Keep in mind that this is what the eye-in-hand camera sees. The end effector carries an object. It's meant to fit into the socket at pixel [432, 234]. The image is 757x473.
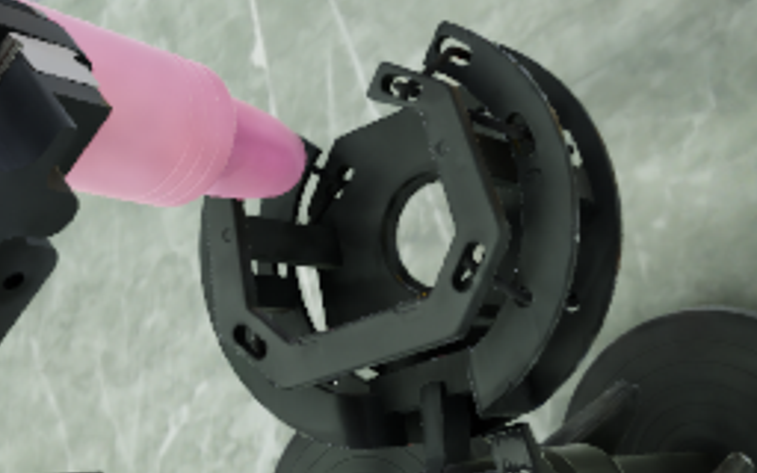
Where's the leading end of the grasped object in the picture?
[280, 162]
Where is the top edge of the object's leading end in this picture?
[288, 128]
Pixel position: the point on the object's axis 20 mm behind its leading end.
[226, 147]
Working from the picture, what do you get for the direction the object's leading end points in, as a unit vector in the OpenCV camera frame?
[0.59, 0.23, 0.77]
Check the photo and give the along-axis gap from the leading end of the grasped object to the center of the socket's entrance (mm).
45.4
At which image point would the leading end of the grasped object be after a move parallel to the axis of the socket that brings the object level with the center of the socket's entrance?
[382, 188]
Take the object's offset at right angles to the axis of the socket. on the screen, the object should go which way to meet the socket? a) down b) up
a
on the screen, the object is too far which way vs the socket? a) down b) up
b
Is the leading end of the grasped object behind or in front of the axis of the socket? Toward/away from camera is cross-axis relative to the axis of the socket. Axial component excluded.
behind
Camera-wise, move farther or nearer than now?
Nearer
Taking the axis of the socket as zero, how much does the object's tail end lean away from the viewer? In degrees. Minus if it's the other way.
0
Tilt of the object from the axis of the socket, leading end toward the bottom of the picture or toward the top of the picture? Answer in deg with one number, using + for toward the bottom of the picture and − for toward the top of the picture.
1
